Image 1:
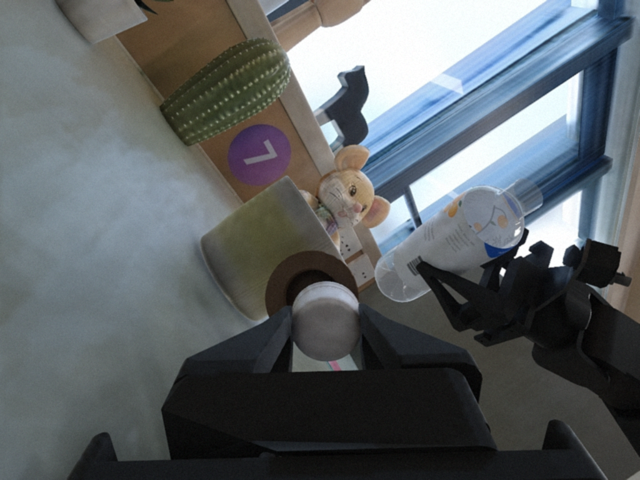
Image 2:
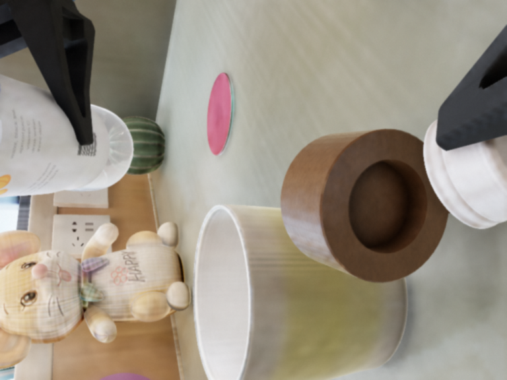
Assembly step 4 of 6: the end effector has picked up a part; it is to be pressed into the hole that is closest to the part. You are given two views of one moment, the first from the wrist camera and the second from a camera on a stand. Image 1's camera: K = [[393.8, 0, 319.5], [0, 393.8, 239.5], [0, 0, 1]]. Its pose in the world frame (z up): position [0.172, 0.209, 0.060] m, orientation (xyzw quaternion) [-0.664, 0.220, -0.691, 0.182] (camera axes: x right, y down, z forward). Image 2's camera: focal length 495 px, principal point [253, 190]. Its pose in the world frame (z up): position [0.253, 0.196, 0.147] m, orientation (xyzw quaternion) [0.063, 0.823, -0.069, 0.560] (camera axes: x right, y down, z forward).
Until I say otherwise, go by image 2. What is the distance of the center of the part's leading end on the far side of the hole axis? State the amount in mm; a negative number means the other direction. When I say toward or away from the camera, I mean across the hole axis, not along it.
-5
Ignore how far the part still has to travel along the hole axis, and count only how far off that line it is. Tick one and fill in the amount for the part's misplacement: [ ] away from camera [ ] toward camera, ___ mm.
Toward camera, 5 mm
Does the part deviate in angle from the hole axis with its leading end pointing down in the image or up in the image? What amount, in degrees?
Down, 22 deg
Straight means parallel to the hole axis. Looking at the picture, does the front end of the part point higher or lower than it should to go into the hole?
lower
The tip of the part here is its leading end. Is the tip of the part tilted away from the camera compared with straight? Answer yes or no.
no
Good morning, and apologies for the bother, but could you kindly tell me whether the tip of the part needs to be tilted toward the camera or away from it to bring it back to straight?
Away
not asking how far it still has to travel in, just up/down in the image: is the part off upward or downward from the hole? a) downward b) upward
b
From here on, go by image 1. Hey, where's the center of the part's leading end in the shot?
[326, 313]
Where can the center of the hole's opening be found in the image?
[311, 297]
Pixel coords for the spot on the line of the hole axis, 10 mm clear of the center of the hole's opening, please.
[309, 296]
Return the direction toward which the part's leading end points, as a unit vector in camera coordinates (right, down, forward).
[0.00, -0.24, 0.97]
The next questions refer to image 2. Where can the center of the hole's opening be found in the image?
[389, 206]
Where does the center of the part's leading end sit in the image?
[464, 171]
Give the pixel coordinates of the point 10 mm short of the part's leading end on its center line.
[498, 158]
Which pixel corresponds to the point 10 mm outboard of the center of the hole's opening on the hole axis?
[408, 209]
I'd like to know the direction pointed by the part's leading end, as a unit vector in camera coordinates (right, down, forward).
[-0.49, 0.31, 0.81]
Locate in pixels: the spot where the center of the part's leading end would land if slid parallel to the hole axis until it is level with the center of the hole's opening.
[380, 168]
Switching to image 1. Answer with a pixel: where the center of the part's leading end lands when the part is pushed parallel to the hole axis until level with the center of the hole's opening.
[330, 311]
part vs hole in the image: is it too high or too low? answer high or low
low
